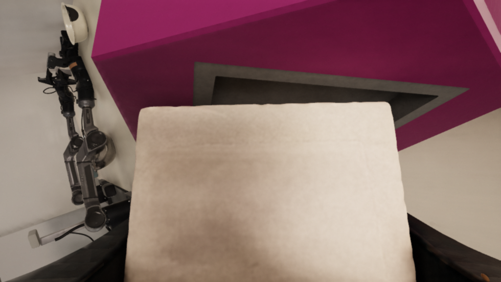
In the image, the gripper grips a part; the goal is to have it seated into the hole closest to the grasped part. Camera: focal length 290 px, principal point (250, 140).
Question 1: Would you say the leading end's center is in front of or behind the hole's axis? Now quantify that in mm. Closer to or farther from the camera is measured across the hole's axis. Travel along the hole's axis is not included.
4.3 mm in front
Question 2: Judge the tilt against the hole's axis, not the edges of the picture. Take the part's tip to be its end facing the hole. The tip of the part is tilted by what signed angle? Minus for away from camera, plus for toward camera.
+4°
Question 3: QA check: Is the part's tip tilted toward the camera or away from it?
The tip is tilted 4° toward the camera.
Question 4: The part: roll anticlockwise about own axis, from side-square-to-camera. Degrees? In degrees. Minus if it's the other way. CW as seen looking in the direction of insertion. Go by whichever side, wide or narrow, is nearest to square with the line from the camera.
-2
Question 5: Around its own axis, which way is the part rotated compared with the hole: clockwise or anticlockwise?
anticlockwise
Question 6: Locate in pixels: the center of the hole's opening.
(295, 129)
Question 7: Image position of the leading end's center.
(261, 136)
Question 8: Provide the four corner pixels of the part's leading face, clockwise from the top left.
(138, 106), (391, 100), (329, 153), (191, 156)
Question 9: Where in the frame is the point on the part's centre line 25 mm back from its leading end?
(263, 192)
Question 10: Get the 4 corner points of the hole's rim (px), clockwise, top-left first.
(215, 75), (439, 95), (335, 156), (203, 151)
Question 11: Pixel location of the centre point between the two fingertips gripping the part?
(265, 213)
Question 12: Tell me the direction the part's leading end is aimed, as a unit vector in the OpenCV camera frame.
[-0.02, -0.97, 0.25]
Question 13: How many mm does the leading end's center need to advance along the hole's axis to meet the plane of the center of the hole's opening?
4.1 mm
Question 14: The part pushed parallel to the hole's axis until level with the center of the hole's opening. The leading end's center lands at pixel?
(261, 128)
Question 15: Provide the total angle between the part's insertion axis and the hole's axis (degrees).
4
